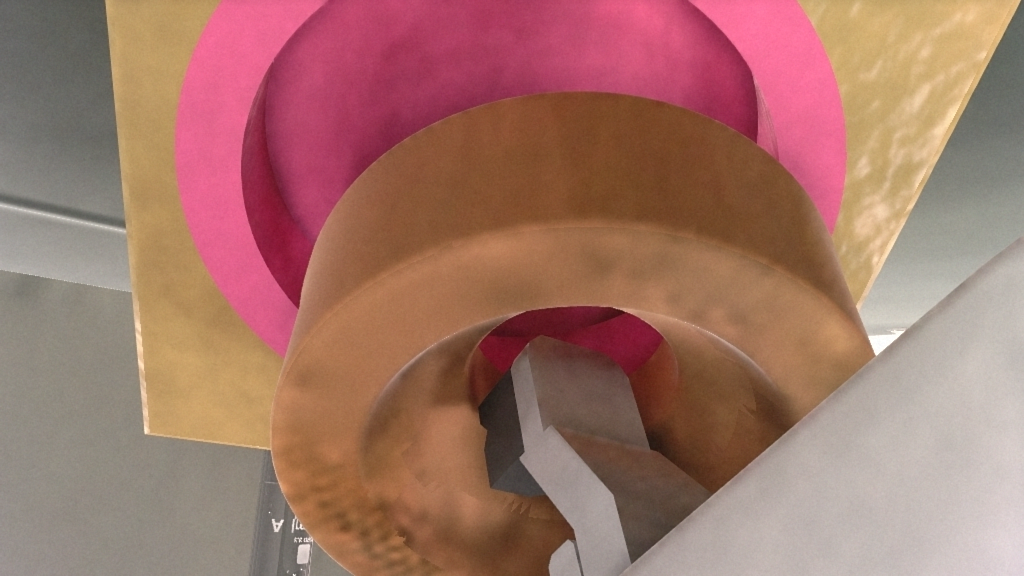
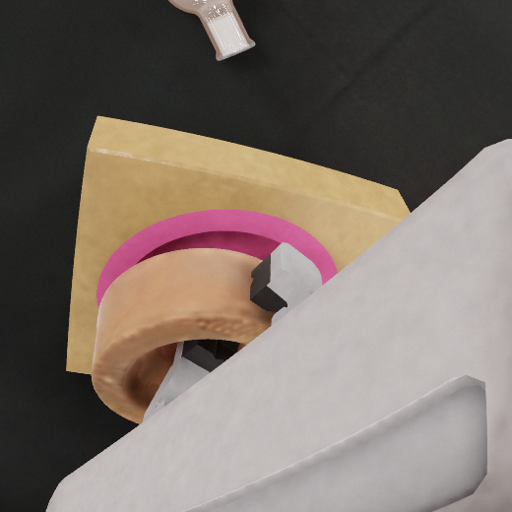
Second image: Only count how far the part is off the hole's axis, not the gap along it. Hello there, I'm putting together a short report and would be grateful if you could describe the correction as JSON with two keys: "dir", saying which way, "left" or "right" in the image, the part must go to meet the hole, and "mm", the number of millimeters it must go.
{"dir": "right", "mm": 7.9}

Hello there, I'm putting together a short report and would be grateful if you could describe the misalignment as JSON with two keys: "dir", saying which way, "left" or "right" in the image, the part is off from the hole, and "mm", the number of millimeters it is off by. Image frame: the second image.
{"dir": "left", "mm": 7.9}

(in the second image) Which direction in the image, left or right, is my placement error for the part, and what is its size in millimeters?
Left, 7.9 mm

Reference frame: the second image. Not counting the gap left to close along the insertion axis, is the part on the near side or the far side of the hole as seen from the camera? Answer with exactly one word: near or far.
near

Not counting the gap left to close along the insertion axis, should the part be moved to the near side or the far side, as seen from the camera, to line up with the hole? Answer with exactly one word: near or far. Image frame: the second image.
far

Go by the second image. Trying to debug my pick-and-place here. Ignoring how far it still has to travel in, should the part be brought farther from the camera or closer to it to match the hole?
Farther
